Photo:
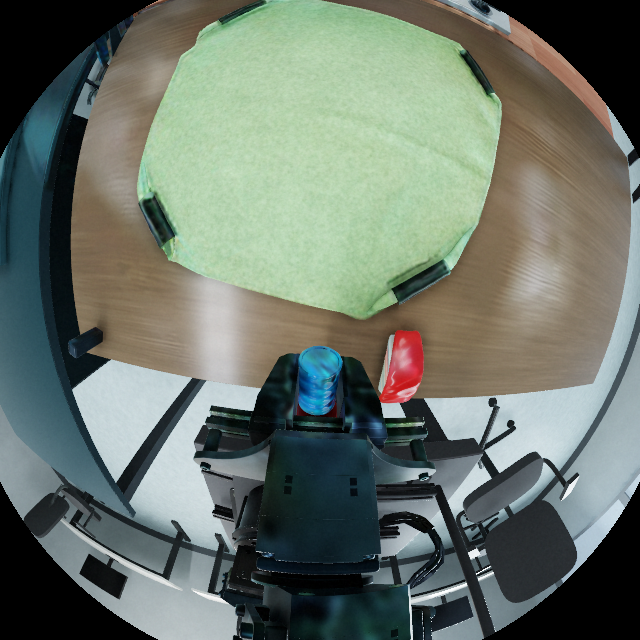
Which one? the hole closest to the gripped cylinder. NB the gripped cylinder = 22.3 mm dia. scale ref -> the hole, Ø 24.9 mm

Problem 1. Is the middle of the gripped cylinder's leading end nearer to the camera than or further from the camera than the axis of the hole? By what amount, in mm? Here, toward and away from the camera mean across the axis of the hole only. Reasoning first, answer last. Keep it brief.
Leading end at (316, 400), hole at (318, 411)
Gap along the axis ≈ 1.4 mm
Pushed straight in, it lands at (316, 401)
Its miss has a component of 9.1 px further from the camera
Scale that way ≈ 1.34 px/mm
Offset = 9.1 / 1.34 = 6.8 mm
So: Further, 6.8 mm
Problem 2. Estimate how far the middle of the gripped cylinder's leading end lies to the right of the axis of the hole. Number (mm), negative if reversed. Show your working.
Leading end at (316, 400), hole at (318, 411)
Gap along the axis ≈ 1.4 mm
Pushed straight in, it lands at (316, 401)
Its miss has a component of 3.2 px to the left
Scale that way ≈ 1.68 px/mm
Offset = 3.2 / 1.68 = 1.9 mm
So: -1.9
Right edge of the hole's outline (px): (339, 413)
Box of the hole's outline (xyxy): [297, 394, 339, 429]
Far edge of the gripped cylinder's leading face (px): (318, 386)
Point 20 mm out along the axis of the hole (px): (321, 390)
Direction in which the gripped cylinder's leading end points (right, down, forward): [-0.06, 0.81, 0.59]
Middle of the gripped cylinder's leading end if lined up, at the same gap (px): (318, 409)
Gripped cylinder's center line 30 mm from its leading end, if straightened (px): (320, 366)
